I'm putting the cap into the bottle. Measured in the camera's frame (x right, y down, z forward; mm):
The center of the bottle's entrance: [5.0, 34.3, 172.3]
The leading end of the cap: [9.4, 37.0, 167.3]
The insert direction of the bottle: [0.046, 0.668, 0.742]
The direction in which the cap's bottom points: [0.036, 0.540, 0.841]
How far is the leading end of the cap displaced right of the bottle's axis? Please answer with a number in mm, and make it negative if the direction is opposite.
4.5

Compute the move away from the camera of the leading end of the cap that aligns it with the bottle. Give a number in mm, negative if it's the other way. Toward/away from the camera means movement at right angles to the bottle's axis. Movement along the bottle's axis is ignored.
5.4

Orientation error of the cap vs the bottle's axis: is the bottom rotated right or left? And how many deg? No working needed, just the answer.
0.6° left

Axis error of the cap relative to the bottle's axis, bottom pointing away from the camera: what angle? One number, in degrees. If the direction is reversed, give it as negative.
9.3
